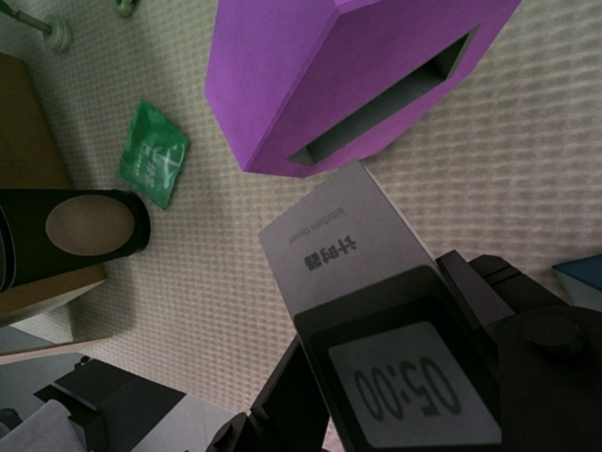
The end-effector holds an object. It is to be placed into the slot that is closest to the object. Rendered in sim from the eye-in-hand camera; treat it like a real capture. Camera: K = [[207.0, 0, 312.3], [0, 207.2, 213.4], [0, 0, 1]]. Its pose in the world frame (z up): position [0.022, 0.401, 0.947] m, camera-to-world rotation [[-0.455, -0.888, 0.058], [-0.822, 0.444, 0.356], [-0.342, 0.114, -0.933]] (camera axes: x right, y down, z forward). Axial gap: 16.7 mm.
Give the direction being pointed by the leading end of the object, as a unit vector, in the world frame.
[0.95, 0.10, -0.29]

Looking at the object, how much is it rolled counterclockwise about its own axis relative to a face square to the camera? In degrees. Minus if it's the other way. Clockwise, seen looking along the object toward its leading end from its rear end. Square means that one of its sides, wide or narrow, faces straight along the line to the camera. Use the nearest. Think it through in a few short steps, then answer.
Across its leading end, its midline runs from [272, 234] to [364, 165]
Square to the camera, that would run from [260, 231] to [367, 175]
So it's rolled about 23° counterclockwise
So: 23

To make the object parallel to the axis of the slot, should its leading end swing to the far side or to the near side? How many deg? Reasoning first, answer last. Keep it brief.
If it were straight, the object would be seen about 84° from end-on
It's seen about 66° from end-on
Its rear end leans 84 - 66 = 18° to the near side, so its leading end points to the far side
So: near side, 18°

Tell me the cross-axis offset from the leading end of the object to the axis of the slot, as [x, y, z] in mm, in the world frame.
[0.0, -36.2, 5.6]

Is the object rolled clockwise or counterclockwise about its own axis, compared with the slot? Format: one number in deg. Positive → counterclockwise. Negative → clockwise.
3

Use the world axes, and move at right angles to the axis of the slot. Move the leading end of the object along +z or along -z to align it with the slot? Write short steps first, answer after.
Move right ≈ 35.0 mm, along [0.00, -0.99, -0.15]
Move to the far side ≈ -10.9 mm, along [0.00, 0.15, -0.99]
z: 35.0 × -0.15 + -10.9 × -0.99 = 5.5 mm
So: +z

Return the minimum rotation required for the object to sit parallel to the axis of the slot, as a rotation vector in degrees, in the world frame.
[0, -17, -6]

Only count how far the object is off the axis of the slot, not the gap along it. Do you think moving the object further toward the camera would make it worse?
No

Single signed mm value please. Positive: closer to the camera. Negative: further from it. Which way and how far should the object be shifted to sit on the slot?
10.9

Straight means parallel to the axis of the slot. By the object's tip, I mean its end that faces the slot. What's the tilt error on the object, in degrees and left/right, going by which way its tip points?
3° left

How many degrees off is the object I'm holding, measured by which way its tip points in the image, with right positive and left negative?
-3°

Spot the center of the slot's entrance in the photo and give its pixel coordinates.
[369, 117]

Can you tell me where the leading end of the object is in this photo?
[313, 203]

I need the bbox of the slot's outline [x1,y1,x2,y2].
[290, 31, 470, 164]

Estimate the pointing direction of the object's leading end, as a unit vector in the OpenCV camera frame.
[-0.42, -0.83, 0.36]

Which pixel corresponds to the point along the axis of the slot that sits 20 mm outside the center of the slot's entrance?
[395, 166]

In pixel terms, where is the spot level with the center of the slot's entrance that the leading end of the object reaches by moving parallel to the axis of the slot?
[296, 170]
